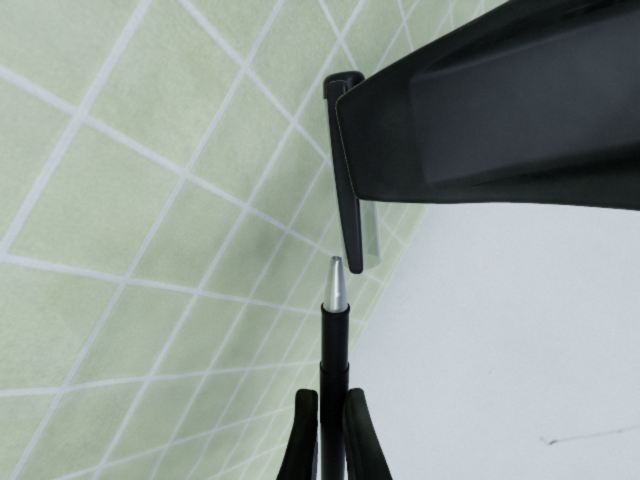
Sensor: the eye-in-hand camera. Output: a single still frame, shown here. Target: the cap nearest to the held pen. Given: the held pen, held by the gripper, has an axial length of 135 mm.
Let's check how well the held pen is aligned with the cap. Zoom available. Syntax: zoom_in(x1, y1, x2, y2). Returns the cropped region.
zoom_in(270, 220, 400, 350)
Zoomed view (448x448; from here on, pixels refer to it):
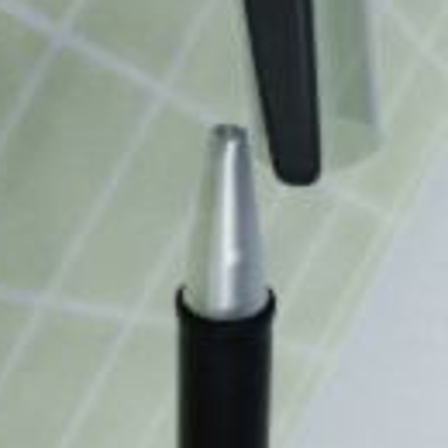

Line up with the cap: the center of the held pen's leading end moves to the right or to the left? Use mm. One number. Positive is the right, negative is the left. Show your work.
Leading end at (228, 130), cap at (317, 143)
Gap along the axis ≈ 0.5 mm
Pushed straight in, it lands at (227, 124)
Its miss has a component of 87.2 px to the left
Scale that way ≈ 13.13 px/mm
Offset = 87.2 / 13.13 = 6.6 mm
=> 6.6

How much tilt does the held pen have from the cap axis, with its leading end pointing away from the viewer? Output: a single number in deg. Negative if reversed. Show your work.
Leading end at (228, 130)
20 mm back along its center line: (224, 343)
If it were straight, that would be at (256, 344)
The difference has a component of 1.8 px away from the viewer
At about 6.83 px/mm, that's 1.8 / 6.83 = 0.3 mm
Its rear end leans asin(0.3 / 20) = 1° that way, so its leading end points toward the viewer
=> -1

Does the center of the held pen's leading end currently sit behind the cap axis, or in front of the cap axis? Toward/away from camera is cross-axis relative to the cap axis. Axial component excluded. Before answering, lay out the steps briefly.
Leading end at (228, 130), cap at (317, 143)
Gap along the axis ≈ 0.5 mm
Pushed straight in, it lands at (227, 124)
Its miss has a component of 28.2 px away from the viewer
Scale that way ≈ 5.47 px/mm
Offset = 28.2 / 5.47 = 5.2 mm
=> Behind
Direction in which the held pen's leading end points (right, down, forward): [0.00, -0.93, -0.38]
